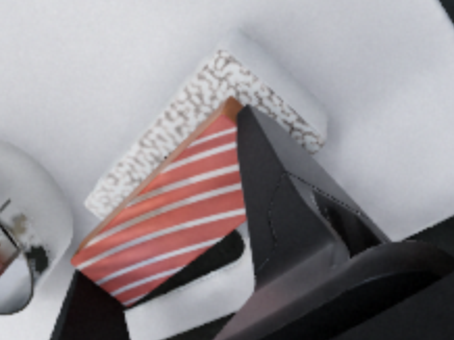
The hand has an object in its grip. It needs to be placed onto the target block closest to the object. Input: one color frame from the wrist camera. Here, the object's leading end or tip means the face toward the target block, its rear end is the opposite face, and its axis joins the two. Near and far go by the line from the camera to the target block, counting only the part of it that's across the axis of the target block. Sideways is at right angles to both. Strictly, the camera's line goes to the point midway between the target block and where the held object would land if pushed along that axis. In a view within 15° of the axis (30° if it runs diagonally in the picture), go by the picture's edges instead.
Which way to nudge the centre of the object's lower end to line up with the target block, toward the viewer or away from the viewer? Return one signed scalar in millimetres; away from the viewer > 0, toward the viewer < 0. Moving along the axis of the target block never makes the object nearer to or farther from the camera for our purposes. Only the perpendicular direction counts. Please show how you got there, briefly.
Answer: Leading end at [177, 204], target block at [191, 177]
Gap along the axis ≈ 2.5 mm
Pushed straight on, it lands at [179, 199]
Its miss has a component of 25.5 px away from the viewer
Scale that way ≈ 2.8 px/mm
Offset = 25.5 / 2.8 = 9.1 mm
Answer: -9.1
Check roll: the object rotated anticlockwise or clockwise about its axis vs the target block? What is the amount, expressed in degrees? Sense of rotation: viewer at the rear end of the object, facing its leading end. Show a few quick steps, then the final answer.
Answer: Across its leading end, its midline runs from [144, 177] to [209, 230]
Matched to the target block, that would run from [143, 178] to [210, 230]
So it's rolled about 2° clockwise
Answer: clockwise, 2°
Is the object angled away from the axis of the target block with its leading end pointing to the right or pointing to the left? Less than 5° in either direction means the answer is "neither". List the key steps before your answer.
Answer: Leading end at [177, 204]
10 mm back along its center line: [168, 225]
If it were straight, that would be at [167, 225]
The difference has a component of 1.2 px to the right
At about 3.66 px/mm, that's 1.2 / 3.66 = 0.3 mm
Its rear end leans asin(0.3 / 10) = 2° that way, so its leading end points to the left
Answer: neither
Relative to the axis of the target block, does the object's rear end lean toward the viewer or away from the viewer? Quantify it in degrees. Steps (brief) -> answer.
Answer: If it were straight, the object would be seen about 38° from end-on
It's seen about 40° from end-on
Its rear end leans 40 - 38 = 2° away from the viewer, so its leading end points toward the viewer
Answer: away, 2°
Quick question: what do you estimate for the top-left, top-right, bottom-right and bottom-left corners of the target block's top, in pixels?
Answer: [220, 42], [331, 143], [170, 275], [80, 204]
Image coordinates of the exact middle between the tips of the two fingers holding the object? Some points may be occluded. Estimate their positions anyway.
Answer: [161, 206]
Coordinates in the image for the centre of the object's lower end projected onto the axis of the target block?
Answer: [189, 181]
